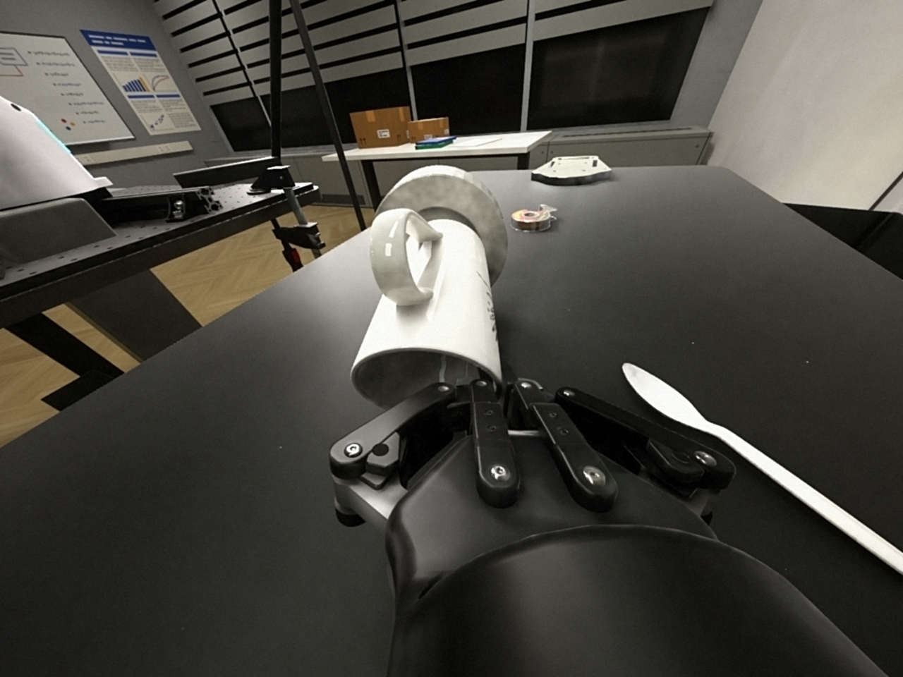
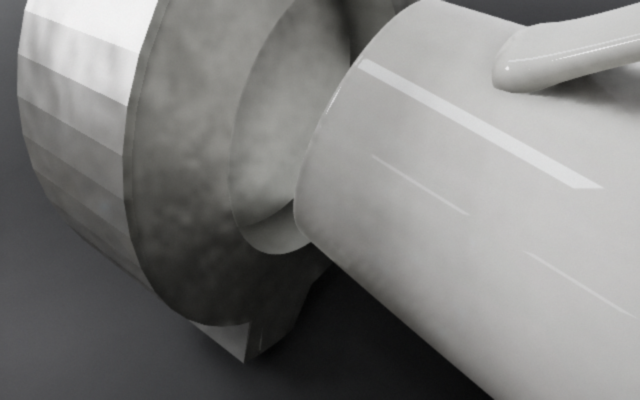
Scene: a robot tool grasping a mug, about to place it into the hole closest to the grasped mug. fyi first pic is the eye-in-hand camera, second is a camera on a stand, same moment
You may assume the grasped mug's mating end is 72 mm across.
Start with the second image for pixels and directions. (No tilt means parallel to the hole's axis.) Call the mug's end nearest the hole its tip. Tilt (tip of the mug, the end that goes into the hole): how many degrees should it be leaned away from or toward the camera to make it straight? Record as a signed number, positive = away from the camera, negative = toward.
5°
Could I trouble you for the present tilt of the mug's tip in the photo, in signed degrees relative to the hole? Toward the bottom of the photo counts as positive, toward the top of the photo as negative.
-9°
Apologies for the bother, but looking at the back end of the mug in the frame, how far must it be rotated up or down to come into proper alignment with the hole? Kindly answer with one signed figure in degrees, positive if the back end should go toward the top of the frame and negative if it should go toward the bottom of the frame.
+9°
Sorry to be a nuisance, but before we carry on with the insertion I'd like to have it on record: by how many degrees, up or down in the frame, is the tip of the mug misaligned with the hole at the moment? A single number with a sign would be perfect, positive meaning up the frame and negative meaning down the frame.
+9°
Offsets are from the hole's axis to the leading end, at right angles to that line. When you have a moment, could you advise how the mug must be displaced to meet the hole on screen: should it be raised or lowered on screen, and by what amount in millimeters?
Lowered, 4 mm
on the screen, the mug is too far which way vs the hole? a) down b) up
b
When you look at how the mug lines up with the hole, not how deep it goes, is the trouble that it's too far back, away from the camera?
Yes
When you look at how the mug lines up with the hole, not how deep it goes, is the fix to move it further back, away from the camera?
No
